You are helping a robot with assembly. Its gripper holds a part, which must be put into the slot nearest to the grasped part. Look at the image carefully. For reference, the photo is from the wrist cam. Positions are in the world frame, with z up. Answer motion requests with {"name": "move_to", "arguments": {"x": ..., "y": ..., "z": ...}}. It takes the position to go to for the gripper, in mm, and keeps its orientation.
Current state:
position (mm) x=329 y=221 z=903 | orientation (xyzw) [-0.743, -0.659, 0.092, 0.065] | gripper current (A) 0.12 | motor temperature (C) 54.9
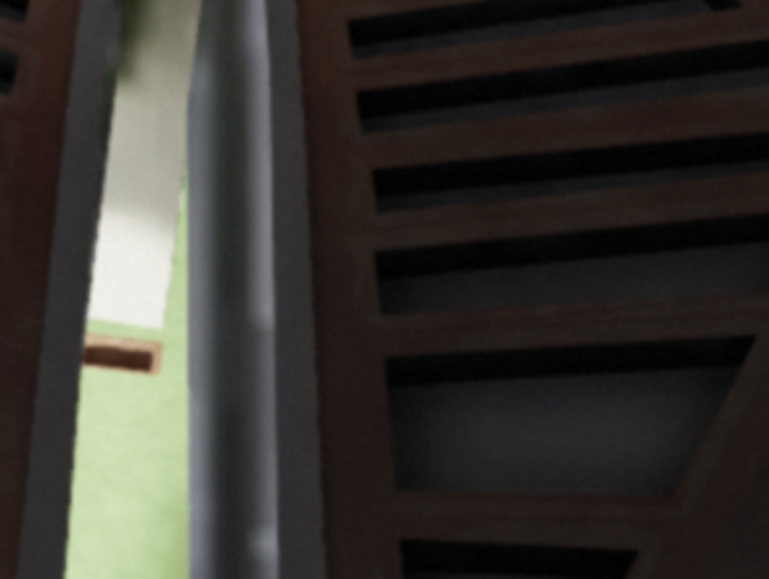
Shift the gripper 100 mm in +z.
{"name": "move_to", "arguments": {"x": 329, "y": 221, "z": 1003}}
